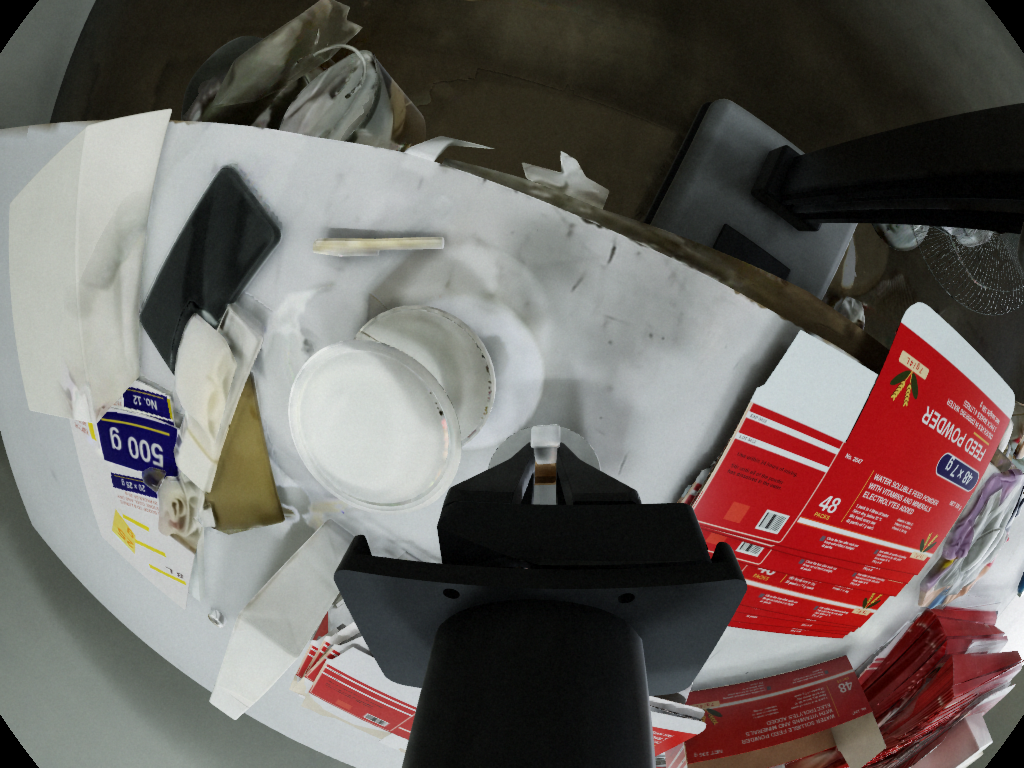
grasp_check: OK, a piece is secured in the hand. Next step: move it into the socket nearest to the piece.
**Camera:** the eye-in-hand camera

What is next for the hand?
Tilt the piece's back end 9 degrees away from the viewer, pivoting on its leading end. Move the piece 2.4 mm to the left. Then push it straight in.
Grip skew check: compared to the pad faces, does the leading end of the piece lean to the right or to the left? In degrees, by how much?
2 degrees right
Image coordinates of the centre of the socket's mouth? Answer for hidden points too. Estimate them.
(543, 473)
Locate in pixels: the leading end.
(546, 455)
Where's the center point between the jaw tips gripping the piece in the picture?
(545, 454)
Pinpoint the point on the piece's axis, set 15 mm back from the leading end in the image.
(545, 444)
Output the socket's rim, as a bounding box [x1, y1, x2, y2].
[530, 463, 556, 483]
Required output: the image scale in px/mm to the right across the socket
2.0
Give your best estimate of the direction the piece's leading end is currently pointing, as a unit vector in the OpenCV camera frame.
[0.11, 0.47, 0.88]
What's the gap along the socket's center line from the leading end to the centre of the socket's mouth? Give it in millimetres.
18.5 mm
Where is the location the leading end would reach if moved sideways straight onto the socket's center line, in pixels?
(541, 456)
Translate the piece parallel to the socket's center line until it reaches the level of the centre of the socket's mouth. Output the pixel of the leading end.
(548, 471)
